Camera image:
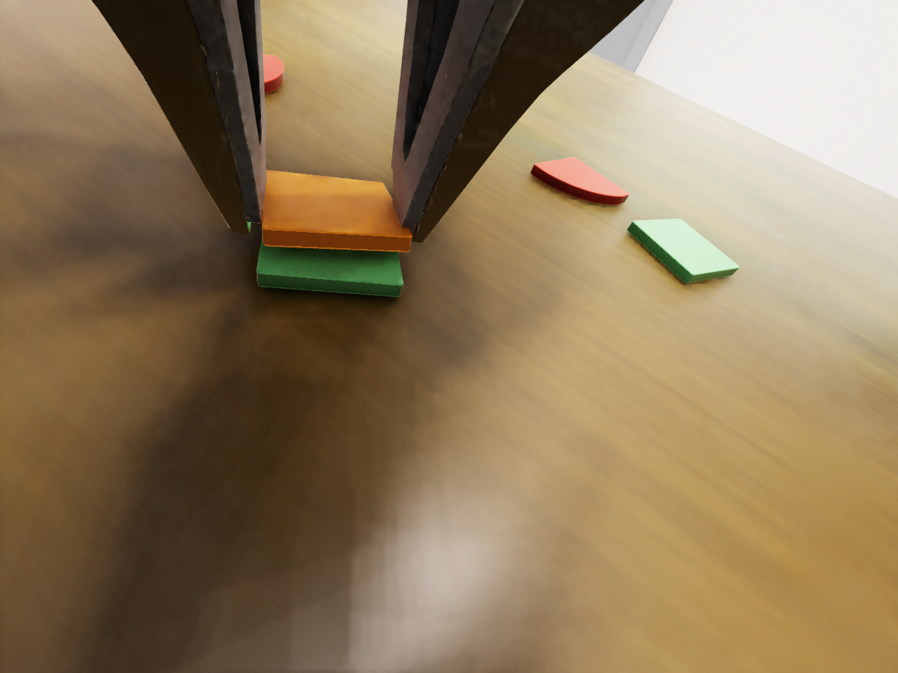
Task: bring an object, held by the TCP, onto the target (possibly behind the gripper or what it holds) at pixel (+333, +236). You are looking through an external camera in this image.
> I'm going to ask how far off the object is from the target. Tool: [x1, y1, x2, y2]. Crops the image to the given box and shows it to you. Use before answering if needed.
[200, 50, 490, 340]
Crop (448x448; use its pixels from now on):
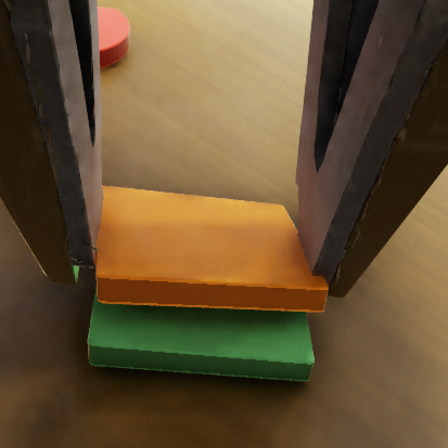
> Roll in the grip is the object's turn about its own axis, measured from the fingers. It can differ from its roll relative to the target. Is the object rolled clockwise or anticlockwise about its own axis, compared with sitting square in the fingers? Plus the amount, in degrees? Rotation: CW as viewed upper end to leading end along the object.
5° anticlockwise
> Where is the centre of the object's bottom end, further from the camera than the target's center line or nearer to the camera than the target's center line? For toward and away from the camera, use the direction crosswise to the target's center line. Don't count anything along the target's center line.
Further
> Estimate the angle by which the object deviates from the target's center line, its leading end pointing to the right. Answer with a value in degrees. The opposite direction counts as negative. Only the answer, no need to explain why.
1
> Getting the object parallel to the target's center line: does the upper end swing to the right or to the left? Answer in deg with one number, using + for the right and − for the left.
1
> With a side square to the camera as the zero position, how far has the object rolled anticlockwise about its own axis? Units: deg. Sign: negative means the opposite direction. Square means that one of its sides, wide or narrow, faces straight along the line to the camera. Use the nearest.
9
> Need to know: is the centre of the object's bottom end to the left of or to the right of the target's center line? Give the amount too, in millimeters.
0.5 mm left
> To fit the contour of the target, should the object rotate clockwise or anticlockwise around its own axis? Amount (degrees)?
6° clockwise
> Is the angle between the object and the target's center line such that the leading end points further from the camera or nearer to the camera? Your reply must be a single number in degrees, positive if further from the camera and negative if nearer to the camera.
-8
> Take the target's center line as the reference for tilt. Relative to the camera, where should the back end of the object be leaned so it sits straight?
Toward the camera
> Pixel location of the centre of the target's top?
(206,287)
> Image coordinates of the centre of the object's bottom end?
(204,259)
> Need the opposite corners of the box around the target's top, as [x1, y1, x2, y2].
[85, 218, 316, 363]
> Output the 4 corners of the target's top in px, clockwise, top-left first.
(105,218), (295,246), (316,363), (85,343)
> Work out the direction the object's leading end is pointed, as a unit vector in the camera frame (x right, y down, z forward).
[-0.23, 0.76, 0.61]
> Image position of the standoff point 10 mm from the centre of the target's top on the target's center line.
(213,214)
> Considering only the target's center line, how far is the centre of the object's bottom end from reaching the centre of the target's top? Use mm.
2.3 mm
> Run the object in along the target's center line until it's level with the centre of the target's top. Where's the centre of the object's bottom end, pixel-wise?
(202,274)
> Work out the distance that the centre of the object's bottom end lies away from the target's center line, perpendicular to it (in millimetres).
2.7
